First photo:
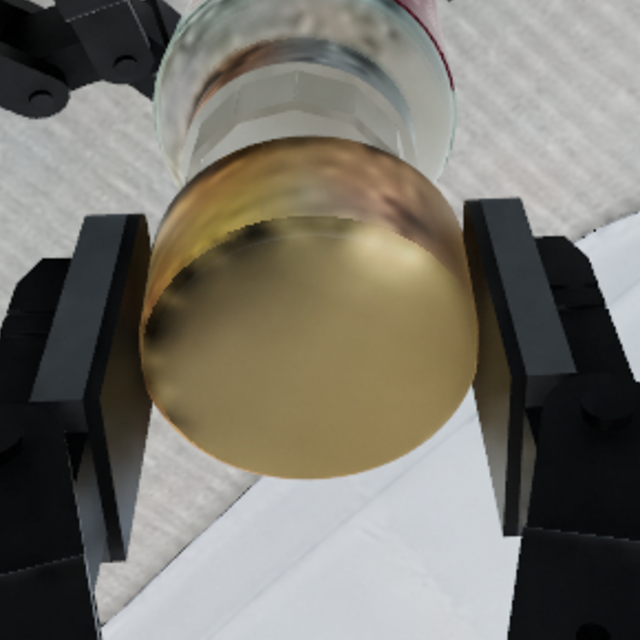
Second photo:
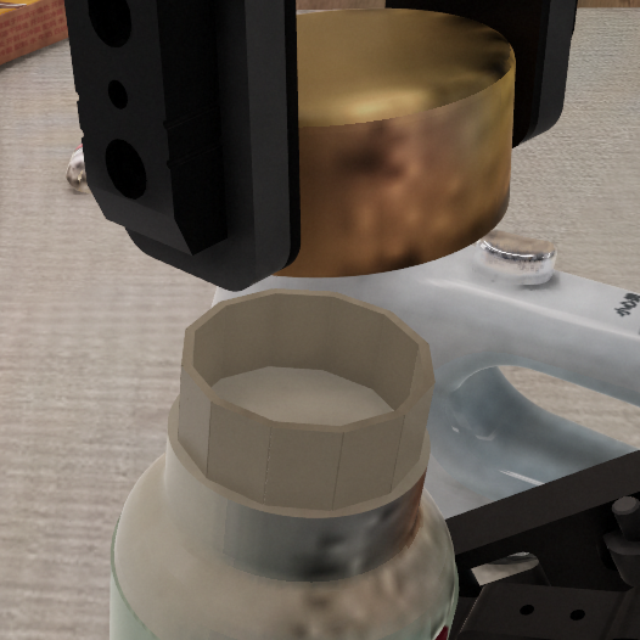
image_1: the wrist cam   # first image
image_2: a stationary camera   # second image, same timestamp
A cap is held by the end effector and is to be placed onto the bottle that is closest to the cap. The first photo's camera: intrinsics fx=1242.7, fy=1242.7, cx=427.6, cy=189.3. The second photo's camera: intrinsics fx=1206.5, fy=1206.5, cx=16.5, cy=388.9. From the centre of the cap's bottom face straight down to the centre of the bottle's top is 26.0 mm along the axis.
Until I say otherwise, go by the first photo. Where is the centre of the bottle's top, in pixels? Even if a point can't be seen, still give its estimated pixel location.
[296, 209]
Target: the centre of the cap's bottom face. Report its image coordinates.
[310, 269]
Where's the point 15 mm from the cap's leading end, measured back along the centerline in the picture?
[311, 343]
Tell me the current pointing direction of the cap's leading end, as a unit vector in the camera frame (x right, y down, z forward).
[-0.08, -0.53, 0.84]
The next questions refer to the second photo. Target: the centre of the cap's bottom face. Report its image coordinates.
[331, 203]
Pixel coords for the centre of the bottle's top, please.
[306, 354]
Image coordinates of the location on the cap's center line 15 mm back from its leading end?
[329, 85]
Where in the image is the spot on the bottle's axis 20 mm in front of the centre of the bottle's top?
[321, 228]
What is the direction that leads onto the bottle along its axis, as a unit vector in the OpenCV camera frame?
[0.05, 0.80, 0.60]
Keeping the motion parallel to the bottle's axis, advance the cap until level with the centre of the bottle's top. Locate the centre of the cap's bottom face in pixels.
[311, 374]
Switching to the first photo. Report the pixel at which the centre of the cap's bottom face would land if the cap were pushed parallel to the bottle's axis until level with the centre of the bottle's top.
[315, 187]
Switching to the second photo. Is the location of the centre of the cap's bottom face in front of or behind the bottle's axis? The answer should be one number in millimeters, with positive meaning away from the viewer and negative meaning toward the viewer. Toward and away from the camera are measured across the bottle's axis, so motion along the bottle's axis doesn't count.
-4.6
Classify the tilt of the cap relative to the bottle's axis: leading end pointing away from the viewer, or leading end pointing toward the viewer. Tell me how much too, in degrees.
Toward, 4°
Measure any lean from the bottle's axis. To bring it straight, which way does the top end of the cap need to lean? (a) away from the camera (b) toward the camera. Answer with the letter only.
b
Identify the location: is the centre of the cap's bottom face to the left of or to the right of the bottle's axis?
Right
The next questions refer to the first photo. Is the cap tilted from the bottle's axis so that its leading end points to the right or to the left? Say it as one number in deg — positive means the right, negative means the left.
-2
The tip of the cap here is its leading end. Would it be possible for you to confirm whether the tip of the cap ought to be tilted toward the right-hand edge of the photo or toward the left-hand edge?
It ought to be tilted toward the right-hand edge.
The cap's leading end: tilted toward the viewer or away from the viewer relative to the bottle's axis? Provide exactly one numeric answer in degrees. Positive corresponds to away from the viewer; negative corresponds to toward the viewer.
-8
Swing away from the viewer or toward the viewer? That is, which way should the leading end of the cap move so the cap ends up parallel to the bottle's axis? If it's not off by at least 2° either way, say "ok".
Away
